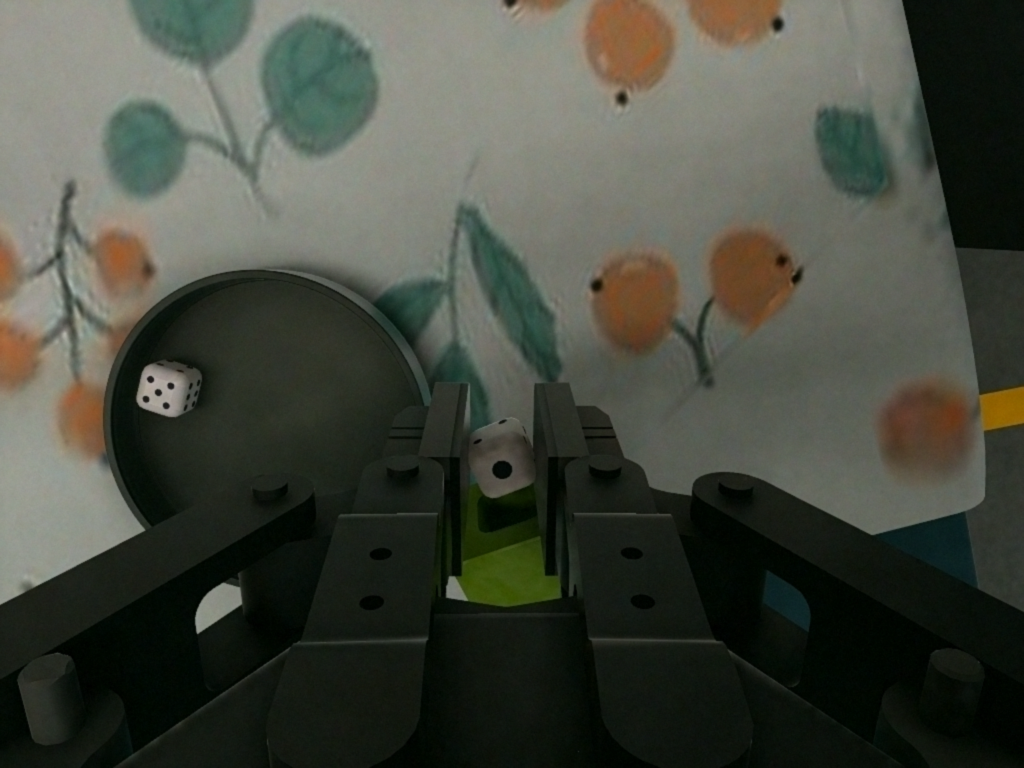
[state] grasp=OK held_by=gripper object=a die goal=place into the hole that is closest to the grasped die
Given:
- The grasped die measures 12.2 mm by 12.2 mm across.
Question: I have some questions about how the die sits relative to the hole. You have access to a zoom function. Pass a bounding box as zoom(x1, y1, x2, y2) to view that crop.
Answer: zoom(440, 410, 590, 560)
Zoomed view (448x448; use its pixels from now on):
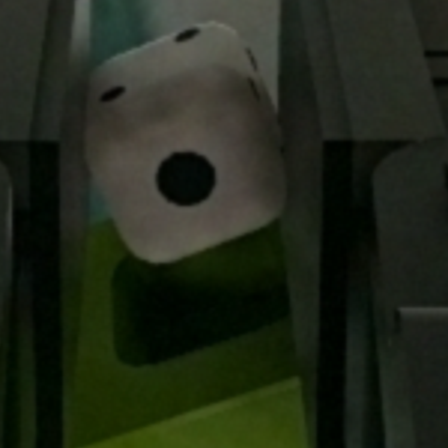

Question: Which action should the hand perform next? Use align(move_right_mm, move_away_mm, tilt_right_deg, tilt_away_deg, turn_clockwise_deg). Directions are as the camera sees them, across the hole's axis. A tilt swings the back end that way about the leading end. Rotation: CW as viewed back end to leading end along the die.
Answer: align(-2.9, 2.8, 0, -10, 1)

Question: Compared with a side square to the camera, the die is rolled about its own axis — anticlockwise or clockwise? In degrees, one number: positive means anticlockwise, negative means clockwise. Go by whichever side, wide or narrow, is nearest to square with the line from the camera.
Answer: -9
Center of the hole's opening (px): (205, 283)
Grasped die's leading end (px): (220, 216)
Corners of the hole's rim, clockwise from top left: (110, 256), (289, 194), (308, 312), (114, 377)
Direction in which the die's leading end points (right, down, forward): [0.39, 0.87, 0.30]
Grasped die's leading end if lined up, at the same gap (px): (172, 213)
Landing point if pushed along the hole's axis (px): (252, 286)
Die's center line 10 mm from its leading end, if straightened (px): (167, 102)
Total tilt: 10°
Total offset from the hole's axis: 4.1 mm
